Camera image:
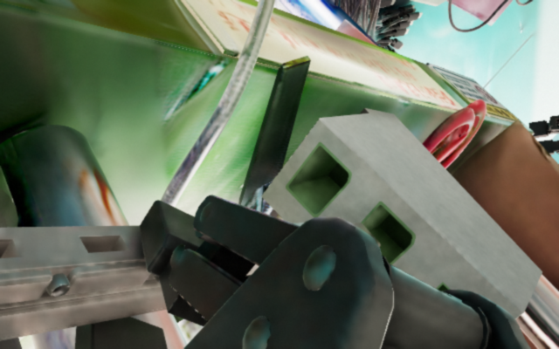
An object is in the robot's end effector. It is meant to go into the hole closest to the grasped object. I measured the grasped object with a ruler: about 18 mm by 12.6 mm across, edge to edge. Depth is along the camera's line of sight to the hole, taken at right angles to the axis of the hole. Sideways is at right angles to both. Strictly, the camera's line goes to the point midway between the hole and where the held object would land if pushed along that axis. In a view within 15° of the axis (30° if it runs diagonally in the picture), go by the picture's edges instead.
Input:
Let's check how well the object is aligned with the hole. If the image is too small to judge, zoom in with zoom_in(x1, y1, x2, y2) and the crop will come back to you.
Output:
zoom_in(260, 160, 420, 320)
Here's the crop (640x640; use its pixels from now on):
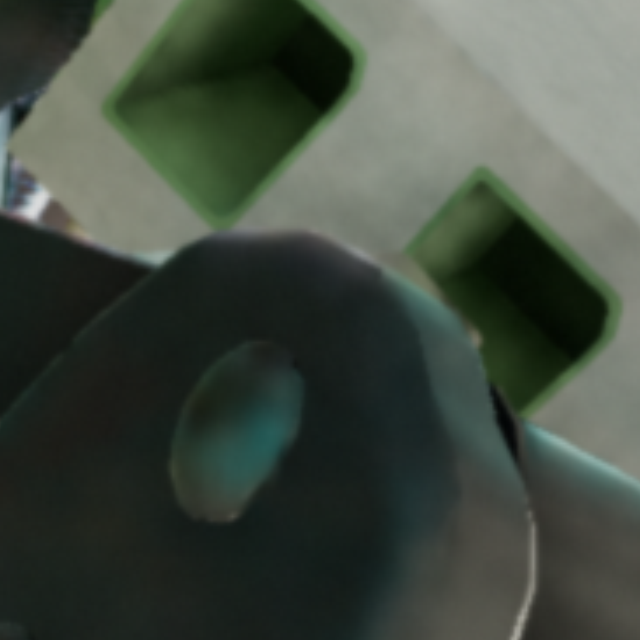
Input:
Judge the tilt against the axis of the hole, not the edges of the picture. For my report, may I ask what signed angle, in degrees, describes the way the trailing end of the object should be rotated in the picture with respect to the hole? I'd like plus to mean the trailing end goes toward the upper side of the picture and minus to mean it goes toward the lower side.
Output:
-11°
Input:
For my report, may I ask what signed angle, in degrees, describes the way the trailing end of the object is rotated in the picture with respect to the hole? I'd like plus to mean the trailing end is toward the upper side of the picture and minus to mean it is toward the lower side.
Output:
+11°
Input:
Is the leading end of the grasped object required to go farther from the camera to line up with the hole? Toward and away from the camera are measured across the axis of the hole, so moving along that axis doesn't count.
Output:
no
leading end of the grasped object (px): x=386, y=358
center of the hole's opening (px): x=473, y=328
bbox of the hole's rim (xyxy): [334, 177, 622, 476]
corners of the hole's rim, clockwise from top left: x=481, y=177, x=622, y=314, x=465, y=476, x=334, y=340
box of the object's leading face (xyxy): [287, 246, 491, 469]
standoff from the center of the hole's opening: 8.6 mm
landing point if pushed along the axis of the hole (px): x=422, y=336
